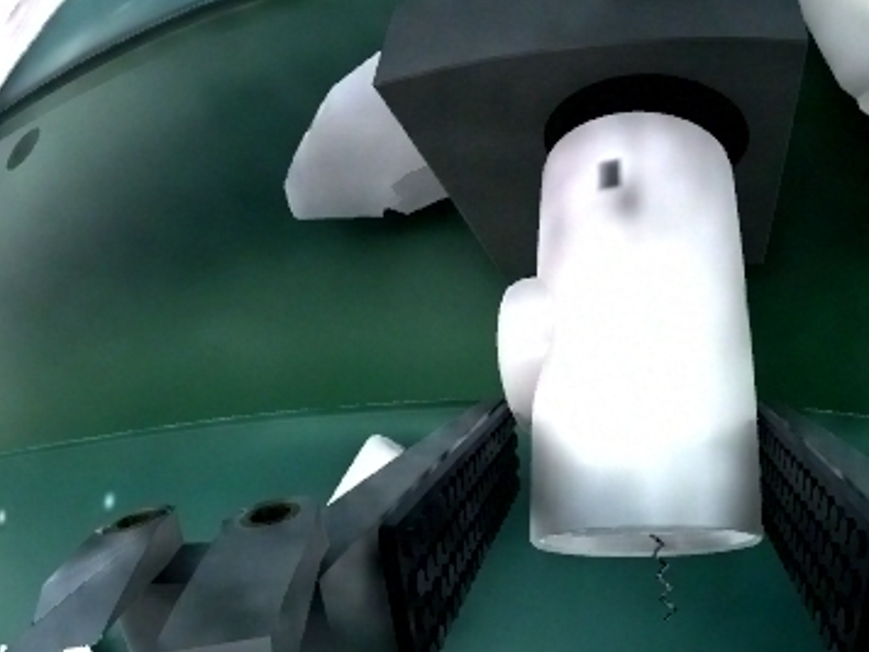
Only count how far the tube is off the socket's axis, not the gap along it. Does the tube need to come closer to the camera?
No.
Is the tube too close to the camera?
Yes.
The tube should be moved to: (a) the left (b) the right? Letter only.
b
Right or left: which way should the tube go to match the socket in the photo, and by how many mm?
Right, 2.4 mm
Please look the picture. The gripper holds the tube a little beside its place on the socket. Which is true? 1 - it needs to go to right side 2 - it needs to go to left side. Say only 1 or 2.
1
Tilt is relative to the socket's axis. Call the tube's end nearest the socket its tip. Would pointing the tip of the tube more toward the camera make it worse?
No
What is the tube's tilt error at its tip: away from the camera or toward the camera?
The tip is off by 5° away from the camera.
